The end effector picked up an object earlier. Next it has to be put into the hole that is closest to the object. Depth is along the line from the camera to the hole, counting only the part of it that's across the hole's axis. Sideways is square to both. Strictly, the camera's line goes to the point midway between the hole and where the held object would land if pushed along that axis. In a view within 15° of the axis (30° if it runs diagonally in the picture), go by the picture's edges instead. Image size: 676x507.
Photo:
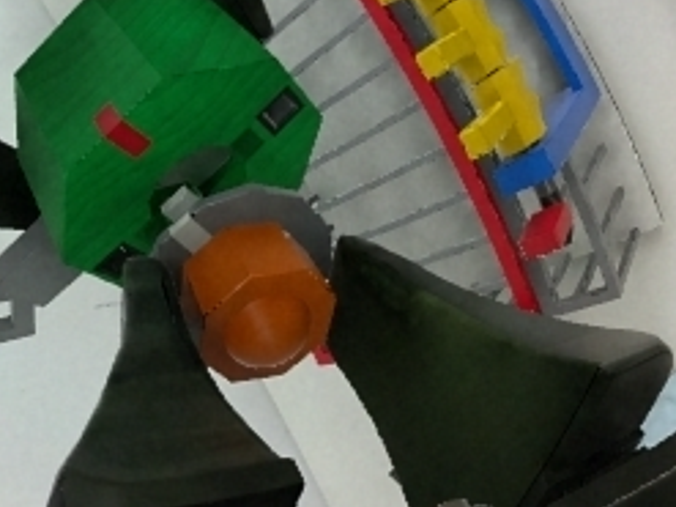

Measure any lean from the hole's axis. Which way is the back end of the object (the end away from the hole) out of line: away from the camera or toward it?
Toward it
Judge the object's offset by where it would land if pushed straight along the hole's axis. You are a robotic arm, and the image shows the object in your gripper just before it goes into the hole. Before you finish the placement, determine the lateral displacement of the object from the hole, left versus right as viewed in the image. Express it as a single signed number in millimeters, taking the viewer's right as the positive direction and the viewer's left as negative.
-2 mm
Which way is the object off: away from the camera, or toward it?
away
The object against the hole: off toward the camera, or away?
away
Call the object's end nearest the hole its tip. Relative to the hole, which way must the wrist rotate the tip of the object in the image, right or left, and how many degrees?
Left, 4.0 degrees
